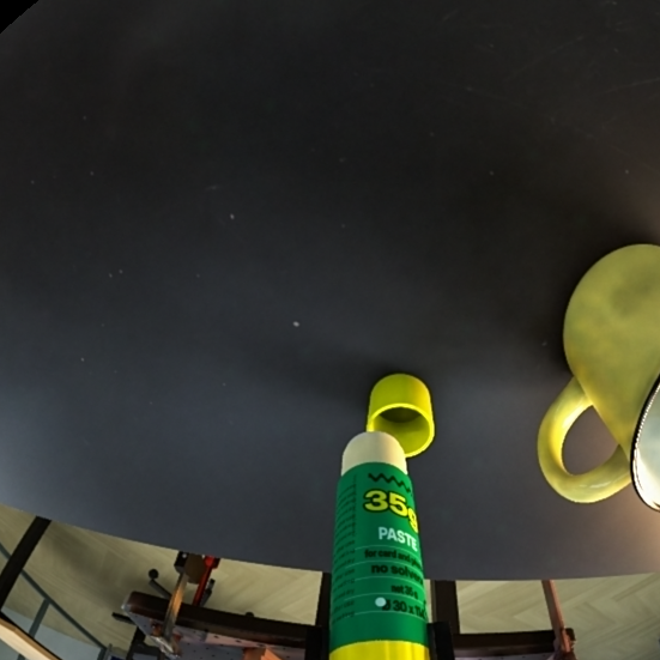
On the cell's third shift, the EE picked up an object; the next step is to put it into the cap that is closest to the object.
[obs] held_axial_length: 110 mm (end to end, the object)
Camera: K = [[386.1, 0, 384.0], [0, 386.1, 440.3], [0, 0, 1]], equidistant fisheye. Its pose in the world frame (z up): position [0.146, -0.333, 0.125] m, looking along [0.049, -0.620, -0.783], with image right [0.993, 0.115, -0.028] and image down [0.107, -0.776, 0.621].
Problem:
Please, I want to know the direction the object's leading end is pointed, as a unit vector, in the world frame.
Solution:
[-0.07, -0.02, -1.00]
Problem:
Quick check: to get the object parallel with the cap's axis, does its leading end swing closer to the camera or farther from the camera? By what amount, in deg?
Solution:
1° closer
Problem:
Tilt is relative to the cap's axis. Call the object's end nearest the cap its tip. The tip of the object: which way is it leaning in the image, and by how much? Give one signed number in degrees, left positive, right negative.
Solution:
4°
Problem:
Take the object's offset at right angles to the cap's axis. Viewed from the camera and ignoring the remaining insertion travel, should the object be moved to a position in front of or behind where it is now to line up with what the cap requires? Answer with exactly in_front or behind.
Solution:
in_front
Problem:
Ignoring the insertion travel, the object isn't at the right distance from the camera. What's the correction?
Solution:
Bring it closer to the camera.
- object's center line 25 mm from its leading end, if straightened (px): (370, 493)
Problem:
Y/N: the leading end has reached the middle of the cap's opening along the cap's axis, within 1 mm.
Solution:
no
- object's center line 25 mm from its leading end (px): (374, 492)
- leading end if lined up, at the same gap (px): (400, 444)
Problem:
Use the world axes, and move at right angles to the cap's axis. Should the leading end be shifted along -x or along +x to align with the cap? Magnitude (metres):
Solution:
0.0112 m +x
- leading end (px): (373, 452)
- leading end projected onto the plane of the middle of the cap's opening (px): (374, 440)
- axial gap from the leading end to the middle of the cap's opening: 0.0088 m
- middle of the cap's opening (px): (400, 431)
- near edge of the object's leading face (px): (373, 430)
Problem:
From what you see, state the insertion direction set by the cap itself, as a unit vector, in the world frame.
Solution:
[0.00, 0.00, -1.00]
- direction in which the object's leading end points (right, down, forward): [-0.04, -0.61, 0.79]
